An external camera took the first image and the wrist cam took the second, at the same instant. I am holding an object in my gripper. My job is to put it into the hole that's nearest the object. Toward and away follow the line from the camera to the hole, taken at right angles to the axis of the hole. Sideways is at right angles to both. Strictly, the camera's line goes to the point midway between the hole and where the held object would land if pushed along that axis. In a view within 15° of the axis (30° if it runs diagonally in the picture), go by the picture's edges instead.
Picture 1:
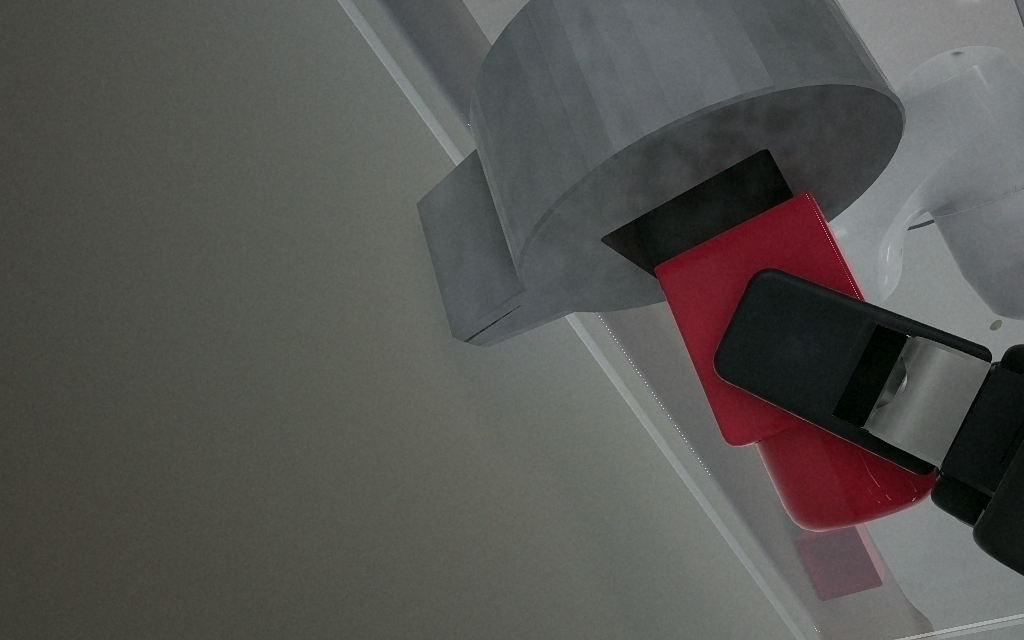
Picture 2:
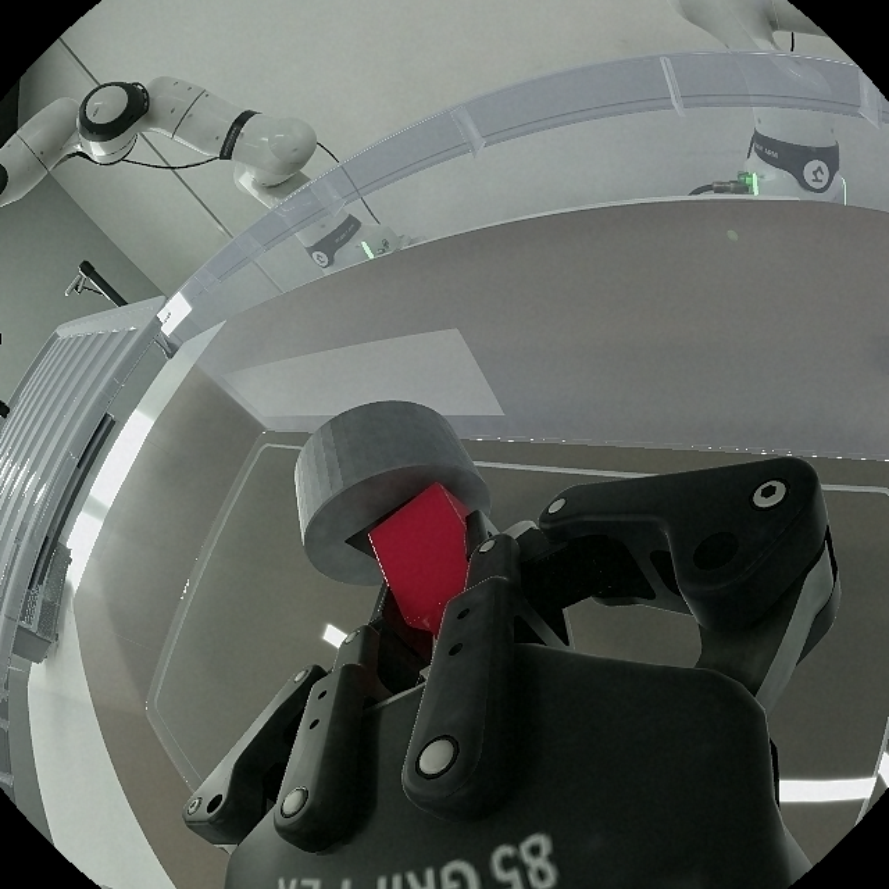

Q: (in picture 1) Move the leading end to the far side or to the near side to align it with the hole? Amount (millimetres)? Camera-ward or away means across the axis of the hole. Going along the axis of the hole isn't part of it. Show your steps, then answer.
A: Picture 1: leading end at (745, 247), hole at (704, 223)
Picture 2: leading end at (424, 524), hole at (401, 535)
Let g be the gap along the axis, d the offset away from picture 1's camera, and s the offset to the right in picture 1
s ≈ 5.3 mm
In picture 1 it looks 8.1 mm out along the axis: 0.92 g + 0.4 d - 0.01 s = 8.1
In picture 2 it looks 9.3 mm across the axis (right is positive): 0.96 d - 0.28 s = 9.3
Solving: g = 4.0 mm, d = 11.2 mm
Answer: 11.2 mm to the near side
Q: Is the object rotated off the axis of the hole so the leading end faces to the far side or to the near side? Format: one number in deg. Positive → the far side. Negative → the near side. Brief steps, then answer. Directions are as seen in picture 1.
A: If it were straight, the object would be seen about 70° from end-on
It's seen about 74° from end-on
Its back end leans 74 - 70 = 4° to the far side, so its leading end points to the near side
Answer: -4
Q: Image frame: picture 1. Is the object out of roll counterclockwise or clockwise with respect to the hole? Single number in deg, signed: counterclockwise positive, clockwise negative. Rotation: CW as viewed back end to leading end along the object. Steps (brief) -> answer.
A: Across its leading end, its midline runs from (677, 280) to (821, 210)
Matched to the hole, that would run from (676, 280) to (821, 211)
So it's rolled about 1° counterclockwise
Answer: 1
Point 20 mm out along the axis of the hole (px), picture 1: (744, 312)
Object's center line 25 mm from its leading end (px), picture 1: (796, 357)
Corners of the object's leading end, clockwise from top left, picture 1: (651, 267), (808, 189), (831, 228), (698, 291)
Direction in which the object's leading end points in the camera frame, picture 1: [-0.30, -0.90, 0.30]
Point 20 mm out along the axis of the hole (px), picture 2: (417, 578)
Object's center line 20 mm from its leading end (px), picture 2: (445, 566)
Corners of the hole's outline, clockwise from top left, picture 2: (343, 541), (414, 495), (455, 529), (392, 568)
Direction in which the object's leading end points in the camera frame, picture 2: [-0.40, -0.61, 0.68]
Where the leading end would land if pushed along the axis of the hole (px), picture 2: (420, 516)
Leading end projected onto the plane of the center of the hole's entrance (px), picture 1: (738, 231)
